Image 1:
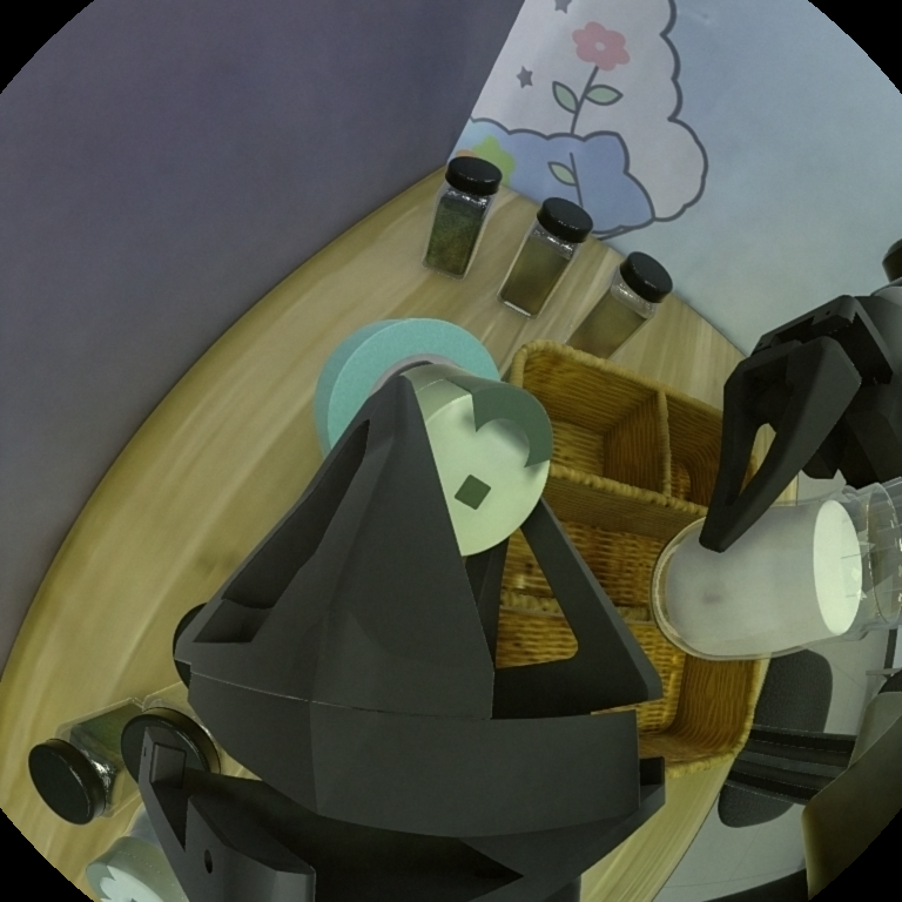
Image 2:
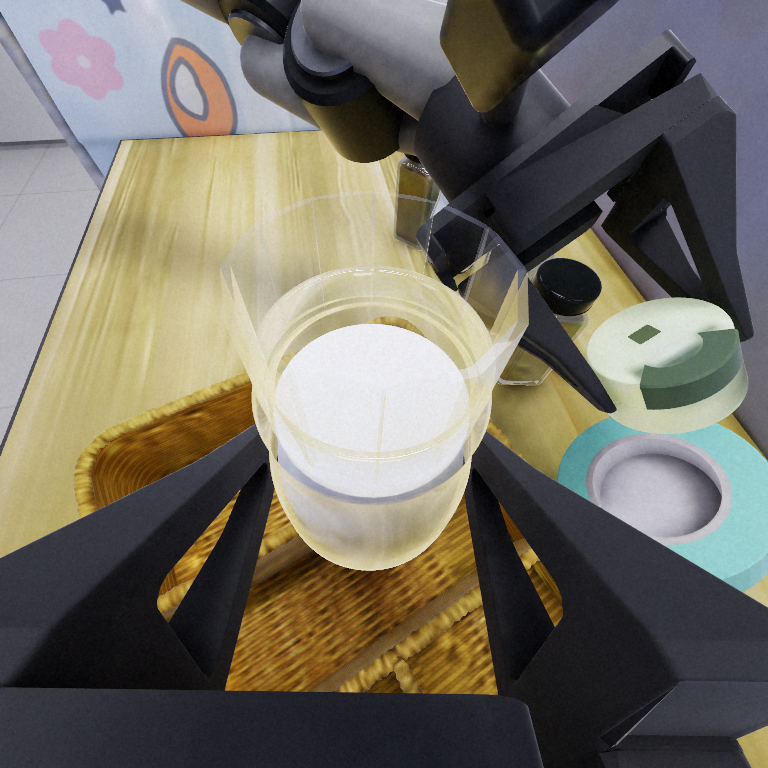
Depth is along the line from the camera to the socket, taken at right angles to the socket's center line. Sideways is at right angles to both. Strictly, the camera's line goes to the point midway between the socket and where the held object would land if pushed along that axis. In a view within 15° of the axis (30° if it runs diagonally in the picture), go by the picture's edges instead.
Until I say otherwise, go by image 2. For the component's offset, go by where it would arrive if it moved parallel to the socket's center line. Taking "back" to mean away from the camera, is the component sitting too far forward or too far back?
too far back

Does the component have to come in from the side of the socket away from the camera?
Yes

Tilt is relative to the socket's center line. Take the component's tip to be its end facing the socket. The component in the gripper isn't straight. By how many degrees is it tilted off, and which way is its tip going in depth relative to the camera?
3°, tip toward the camera

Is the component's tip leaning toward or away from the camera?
It's leaning toward the camera.

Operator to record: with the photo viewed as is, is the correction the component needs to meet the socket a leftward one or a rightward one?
Leftward
